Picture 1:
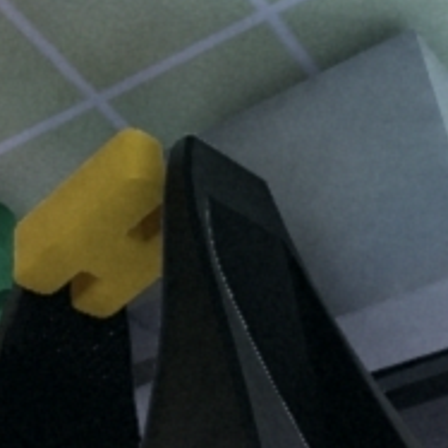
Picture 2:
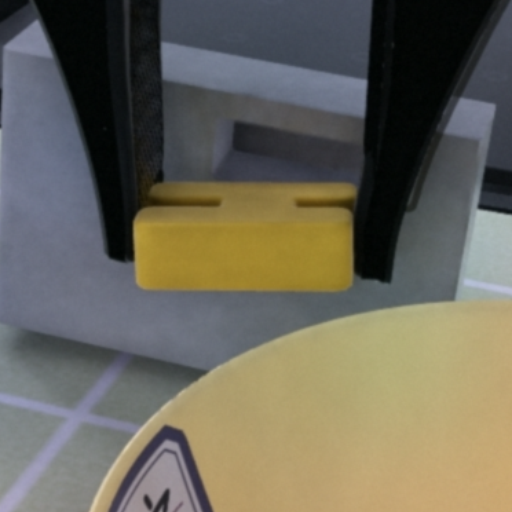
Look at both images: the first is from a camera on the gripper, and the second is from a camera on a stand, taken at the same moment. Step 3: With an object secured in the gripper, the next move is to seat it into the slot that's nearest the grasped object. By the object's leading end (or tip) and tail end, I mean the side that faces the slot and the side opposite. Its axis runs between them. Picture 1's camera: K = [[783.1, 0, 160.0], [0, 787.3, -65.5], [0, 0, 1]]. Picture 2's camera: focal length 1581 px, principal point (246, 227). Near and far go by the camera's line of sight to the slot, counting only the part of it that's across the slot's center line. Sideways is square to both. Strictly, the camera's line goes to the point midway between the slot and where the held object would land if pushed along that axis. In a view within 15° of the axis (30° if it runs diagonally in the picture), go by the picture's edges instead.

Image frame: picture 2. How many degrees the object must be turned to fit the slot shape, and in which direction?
8° clockwise
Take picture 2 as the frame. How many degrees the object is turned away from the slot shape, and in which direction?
8° counterclockwise
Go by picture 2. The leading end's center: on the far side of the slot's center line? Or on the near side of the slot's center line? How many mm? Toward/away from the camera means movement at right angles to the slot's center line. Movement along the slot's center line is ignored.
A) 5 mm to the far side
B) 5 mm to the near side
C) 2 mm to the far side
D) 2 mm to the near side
A
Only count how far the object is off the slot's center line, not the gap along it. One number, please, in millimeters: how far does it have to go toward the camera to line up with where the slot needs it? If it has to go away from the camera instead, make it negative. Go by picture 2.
+5 mm
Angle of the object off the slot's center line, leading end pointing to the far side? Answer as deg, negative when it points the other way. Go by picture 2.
11
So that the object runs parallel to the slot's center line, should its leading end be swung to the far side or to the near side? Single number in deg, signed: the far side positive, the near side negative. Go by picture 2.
-11
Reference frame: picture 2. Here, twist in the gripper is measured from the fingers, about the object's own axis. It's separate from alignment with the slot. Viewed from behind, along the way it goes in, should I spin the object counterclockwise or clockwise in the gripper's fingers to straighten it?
clockwise
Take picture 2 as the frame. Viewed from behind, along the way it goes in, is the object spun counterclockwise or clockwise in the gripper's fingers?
counterclockwise
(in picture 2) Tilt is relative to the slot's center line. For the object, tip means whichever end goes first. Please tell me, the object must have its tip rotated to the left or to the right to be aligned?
To the right.
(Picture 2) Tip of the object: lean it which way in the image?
Right
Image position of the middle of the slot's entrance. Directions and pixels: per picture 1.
(191, 312)
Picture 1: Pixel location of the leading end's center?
(162, 247)
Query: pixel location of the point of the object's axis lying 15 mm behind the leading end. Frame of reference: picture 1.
(100, 218)
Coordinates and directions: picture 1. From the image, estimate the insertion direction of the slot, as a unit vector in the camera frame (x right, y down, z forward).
[0.62, 0.68, 0.40]
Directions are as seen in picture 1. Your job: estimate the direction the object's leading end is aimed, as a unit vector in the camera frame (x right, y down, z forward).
[0.73, 0.51, 0.45]
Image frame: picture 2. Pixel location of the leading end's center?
(255, 212)
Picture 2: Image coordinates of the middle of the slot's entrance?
(310, 166)
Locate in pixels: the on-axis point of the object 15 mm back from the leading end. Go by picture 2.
(246, 242)
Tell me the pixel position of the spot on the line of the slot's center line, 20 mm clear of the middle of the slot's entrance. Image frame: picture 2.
(282, 214)
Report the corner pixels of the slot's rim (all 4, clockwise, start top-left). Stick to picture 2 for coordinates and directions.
(216, 116), (414, 154), (404, 217), (210, 178)
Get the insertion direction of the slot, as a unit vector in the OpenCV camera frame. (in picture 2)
[0.26, -0.42, 0.87]
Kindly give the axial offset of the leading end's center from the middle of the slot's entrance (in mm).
16
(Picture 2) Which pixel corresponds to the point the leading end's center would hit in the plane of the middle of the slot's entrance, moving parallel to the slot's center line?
(279, 175)
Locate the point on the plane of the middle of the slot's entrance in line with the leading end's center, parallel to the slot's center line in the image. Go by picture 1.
(213, 291)
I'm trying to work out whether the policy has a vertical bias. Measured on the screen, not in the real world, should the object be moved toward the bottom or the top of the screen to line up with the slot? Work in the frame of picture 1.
Bottom
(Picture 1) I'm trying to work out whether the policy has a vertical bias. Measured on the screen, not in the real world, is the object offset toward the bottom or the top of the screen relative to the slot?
Top
